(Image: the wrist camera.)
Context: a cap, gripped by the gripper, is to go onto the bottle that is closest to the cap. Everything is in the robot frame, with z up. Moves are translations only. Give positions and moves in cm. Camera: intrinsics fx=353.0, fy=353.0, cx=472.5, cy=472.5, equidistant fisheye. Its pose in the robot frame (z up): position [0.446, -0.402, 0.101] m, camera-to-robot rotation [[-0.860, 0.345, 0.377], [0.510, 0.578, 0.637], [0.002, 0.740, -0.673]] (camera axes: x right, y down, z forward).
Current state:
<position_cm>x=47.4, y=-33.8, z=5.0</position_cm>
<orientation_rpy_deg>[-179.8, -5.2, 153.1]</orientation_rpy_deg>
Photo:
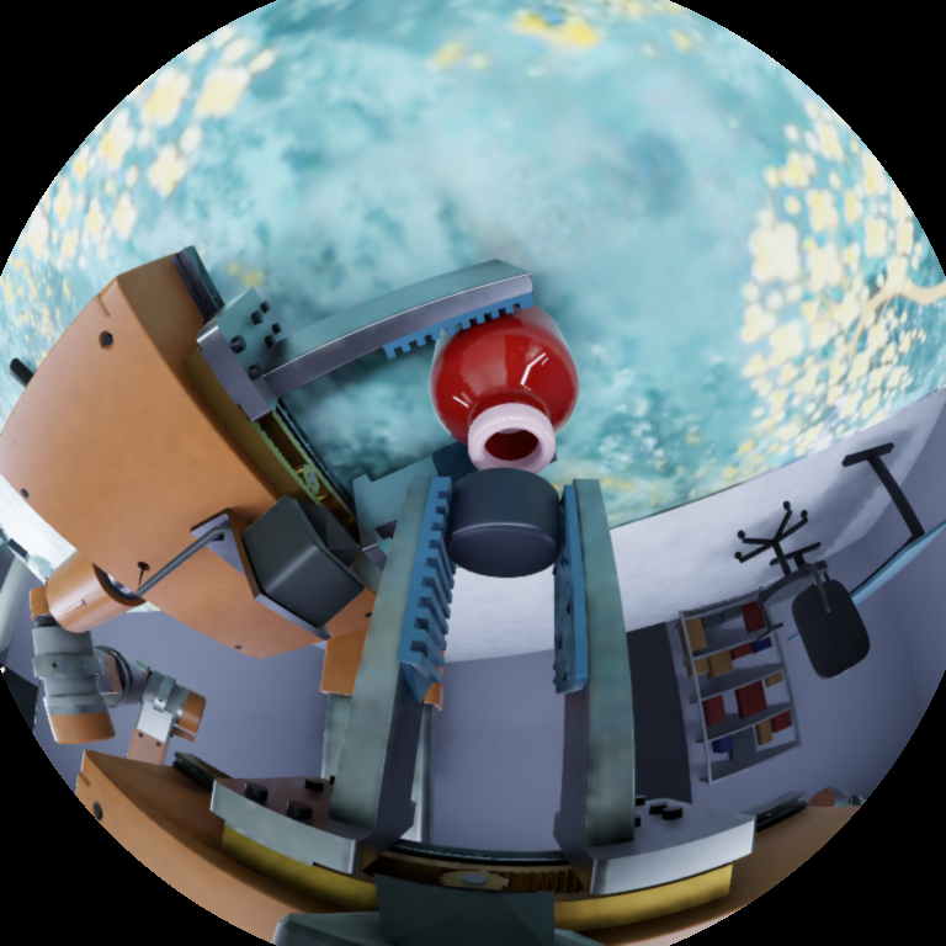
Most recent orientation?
[-179.8, -5.2, 153.1]
